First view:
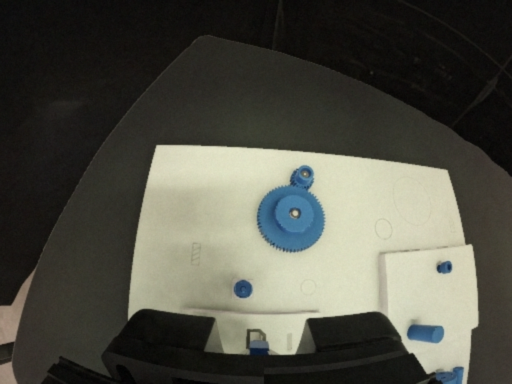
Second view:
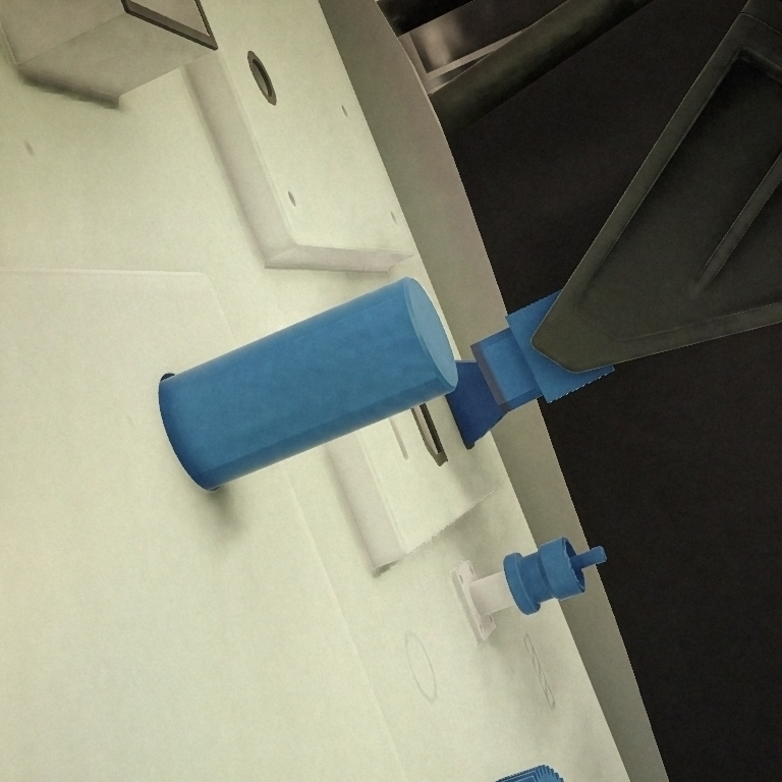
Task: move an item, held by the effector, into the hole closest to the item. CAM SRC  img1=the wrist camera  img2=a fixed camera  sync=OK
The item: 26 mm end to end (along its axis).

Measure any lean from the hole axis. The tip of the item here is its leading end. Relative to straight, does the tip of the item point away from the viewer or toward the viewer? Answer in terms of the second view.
toward
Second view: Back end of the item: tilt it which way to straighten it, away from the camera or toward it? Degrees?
Toward the camera, 5°
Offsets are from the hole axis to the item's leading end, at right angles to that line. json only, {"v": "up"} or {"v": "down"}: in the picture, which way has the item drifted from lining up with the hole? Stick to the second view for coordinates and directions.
{"v": "up"}
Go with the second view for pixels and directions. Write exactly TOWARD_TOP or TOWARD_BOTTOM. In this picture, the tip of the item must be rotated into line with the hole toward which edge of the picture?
TOWARD_TOP
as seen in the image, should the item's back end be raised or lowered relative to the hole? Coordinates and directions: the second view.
it should be lowered.
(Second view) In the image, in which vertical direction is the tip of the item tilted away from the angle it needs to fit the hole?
Down
